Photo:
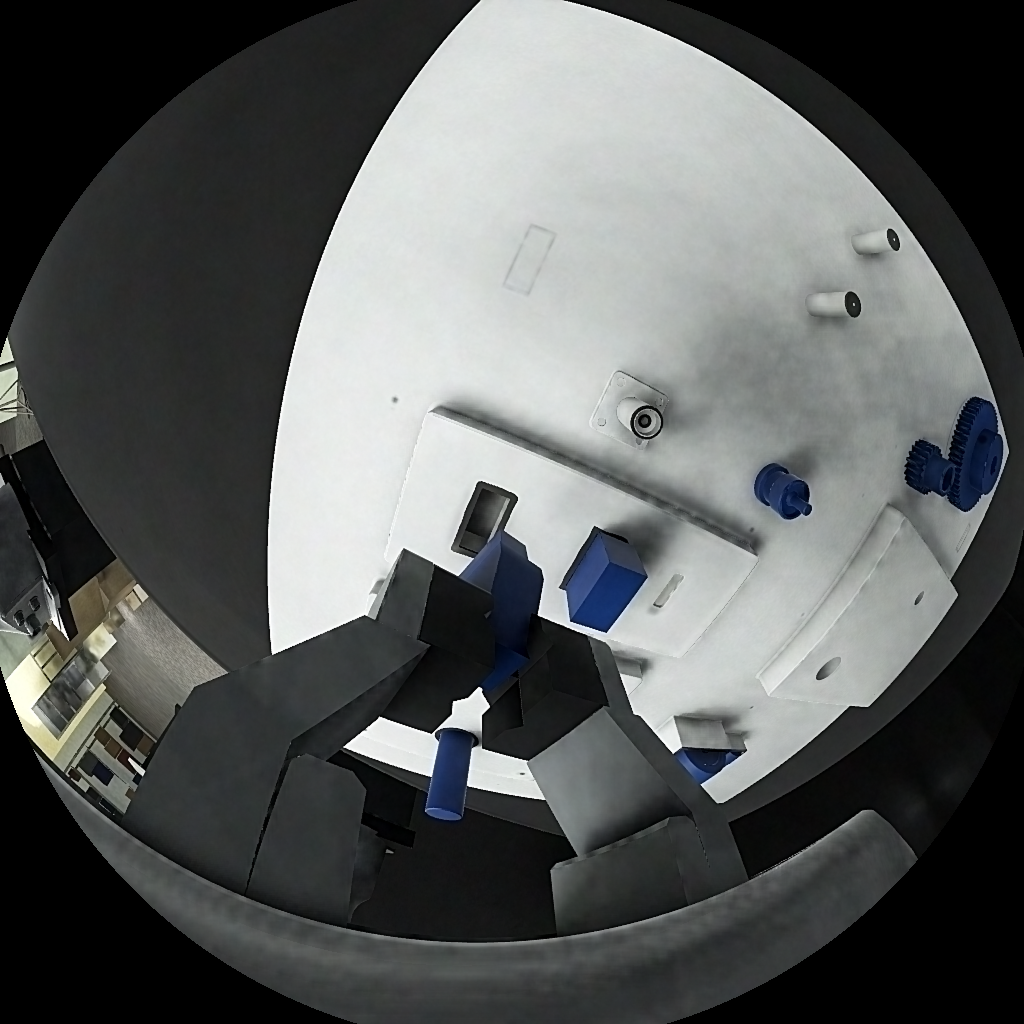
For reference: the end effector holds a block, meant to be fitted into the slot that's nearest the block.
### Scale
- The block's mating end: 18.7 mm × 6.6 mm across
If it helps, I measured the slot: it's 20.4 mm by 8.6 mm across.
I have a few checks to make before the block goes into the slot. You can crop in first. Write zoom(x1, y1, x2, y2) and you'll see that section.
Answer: zoom(370, 380, 630, 640)
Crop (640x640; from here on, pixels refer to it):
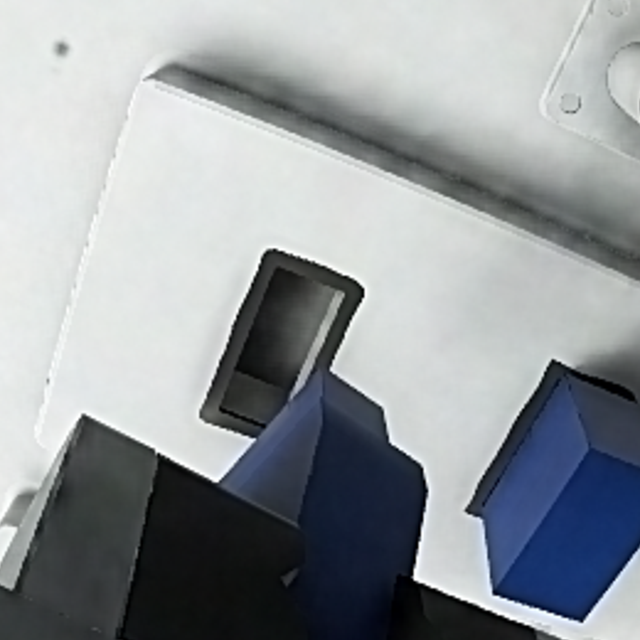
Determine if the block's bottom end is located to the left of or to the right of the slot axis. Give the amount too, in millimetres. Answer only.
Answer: right, 2.7 mm
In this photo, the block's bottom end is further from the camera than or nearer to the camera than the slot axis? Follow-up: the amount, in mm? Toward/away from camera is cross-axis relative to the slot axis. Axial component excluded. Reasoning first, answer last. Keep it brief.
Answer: Leading end at (283, 463), slot at (279, 354)
Gap along the axis ≈ 28.9 mm
Pushed straight in, it lands at (311, 320)
Its miss has a component of 39.6 px nearer to the camera
Scale that way ≈ 7.84 px/mm
Offset = 39.6 / 7.84 = 5.1 mm
=> nearer, 5.1 mm
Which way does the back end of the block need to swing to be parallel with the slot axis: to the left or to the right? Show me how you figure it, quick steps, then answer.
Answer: Leading end at (283, 463)
10 mm back along its center line: (283, 535)
If it were straight, that would be at (269, 536)
The difference has a component of 13.2 px to the right
At about 13.23 px/mm, that's 13.2 / 13.23 = 1.0 mm
Its back end leans asin(1.0 / 10) = 6° that way, so its leading end points to the left
=> left
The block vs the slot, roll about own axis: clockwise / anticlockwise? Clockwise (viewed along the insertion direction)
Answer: clockwise
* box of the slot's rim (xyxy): [216, 264, 347, 435]
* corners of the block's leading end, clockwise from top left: (321, 364), (384, 408), (250, 550), (189, 514)
